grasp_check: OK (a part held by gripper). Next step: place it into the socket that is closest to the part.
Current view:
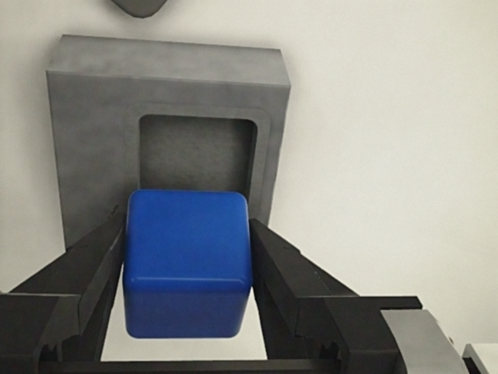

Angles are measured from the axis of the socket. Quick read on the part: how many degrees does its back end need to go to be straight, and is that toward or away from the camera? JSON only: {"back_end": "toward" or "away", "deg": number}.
{"back_end": "toward", "deg": 14.5}

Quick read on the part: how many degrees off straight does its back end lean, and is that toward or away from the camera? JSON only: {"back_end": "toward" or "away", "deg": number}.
{"back_end": "away", "deg": 14.5}

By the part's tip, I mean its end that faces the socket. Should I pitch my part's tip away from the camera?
Yes.

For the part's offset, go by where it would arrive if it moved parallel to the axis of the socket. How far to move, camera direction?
19.9 mm toward the camera.

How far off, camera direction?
19.9 mm too far from the camera.

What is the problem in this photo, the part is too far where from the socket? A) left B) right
A

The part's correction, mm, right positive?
3.5 mm

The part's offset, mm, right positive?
-3.5 mm
